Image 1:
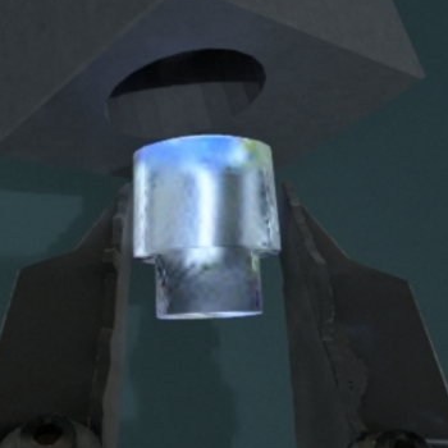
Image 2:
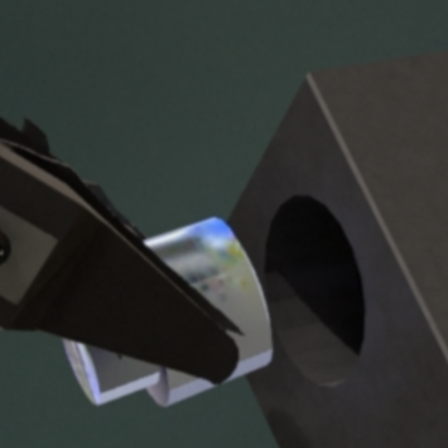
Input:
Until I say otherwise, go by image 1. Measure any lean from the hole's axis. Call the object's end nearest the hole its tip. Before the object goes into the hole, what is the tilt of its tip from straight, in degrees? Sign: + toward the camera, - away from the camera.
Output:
+12°
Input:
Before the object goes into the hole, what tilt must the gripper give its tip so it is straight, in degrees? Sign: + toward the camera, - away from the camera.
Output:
-12°
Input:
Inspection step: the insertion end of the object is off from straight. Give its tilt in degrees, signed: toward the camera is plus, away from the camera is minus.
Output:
12°
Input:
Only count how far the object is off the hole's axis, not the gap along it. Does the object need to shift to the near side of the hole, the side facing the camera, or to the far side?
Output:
far
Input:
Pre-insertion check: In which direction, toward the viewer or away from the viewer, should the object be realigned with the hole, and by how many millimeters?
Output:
Away from the viewer, 2 mm
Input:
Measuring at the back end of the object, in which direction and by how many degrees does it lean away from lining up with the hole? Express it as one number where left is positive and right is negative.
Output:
+12°
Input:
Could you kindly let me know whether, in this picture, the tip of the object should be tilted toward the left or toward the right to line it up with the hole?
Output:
The tip should be tilted toward the left.
